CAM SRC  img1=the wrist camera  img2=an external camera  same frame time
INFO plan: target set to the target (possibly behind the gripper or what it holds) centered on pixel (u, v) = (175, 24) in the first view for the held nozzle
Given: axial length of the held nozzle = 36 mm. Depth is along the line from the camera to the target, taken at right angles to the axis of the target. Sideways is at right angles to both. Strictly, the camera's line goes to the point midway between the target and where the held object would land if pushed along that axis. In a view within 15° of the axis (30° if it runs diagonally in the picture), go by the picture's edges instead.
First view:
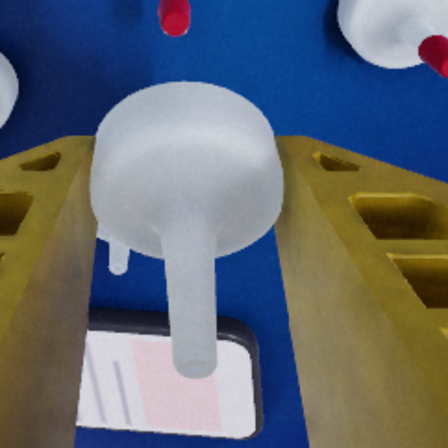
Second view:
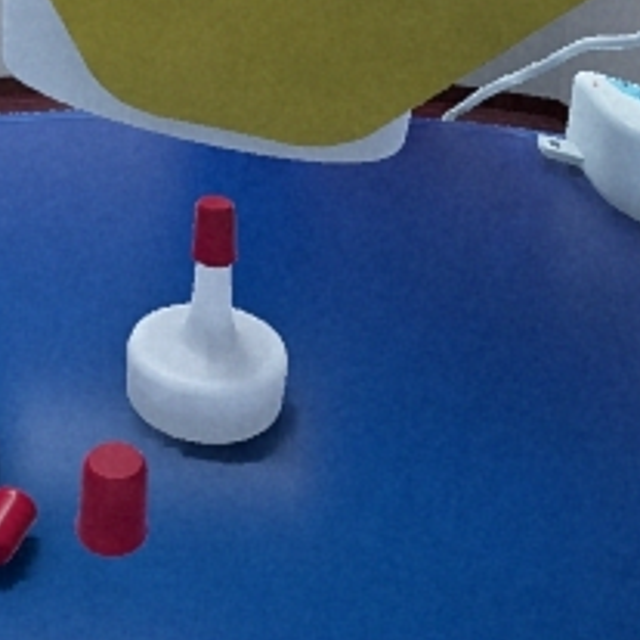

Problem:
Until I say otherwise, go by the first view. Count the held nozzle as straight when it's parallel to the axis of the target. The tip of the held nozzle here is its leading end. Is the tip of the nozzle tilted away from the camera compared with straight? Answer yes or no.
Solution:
no
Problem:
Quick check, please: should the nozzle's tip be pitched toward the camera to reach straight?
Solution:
No
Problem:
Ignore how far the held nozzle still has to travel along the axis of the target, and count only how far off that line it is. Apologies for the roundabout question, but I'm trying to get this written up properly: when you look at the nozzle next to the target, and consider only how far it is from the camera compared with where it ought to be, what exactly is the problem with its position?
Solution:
It's too far from the camera
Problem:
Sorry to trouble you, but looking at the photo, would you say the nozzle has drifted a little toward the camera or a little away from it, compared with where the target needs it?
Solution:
away
